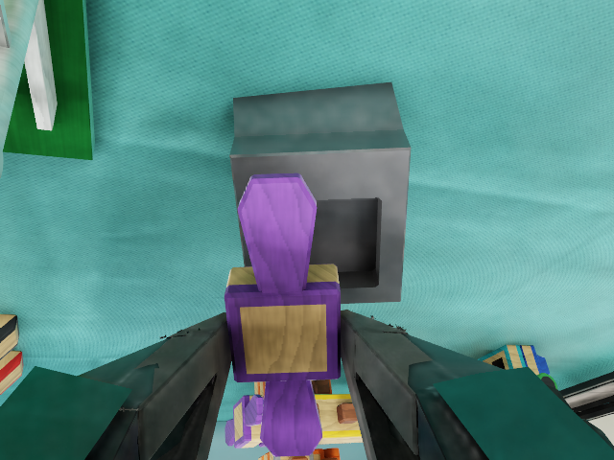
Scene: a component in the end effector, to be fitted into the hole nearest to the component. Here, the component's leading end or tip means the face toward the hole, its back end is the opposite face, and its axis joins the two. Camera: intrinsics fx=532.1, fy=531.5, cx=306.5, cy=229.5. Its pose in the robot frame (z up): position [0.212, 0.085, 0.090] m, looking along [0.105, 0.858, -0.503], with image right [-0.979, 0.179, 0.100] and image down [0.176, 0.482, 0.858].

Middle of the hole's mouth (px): (326, 246)
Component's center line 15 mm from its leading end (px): (285, 338)
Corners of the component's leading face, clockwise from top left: (229, 265), (336, 261), (337, 347), (239, 350)
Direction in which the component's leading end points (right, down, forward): [-0.02, -0.44, 0.90]
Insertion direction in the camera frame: [-0.01, -0.54, 0.84]
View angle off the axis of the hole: 34°
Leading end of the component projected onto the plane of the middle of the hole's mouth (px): (287, 272)

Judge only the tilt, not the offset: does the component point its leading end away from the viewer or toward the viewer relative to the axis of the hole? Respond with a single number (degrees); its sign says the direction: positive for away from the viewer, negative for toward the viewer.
6

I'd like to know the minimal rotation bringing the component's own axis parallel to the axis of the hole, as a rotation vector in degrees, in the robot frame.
[-6, 2, 1]

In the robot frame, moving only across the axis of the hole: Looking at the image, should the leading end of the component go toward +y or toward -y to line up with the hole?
-y

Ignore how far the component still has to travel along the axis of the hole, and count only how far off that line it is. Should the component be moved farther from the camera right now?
No

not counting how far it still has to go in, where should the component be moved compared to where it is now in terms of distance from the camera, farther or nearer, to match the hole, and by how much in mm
nearer, 10.3 mm

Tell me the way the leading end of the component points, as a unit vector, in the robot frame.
[0.03, 0.55, -0.83]

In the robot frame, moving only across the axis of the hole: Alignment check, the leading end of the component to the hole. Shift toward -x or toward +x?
-x

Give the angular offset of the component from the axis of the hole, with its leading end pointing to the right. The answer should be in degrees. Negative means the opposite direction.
-1

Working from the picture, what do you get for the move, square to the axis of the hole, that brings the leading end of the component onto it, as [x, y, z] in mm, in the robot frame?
[-14.7, -6.7, -3.5]
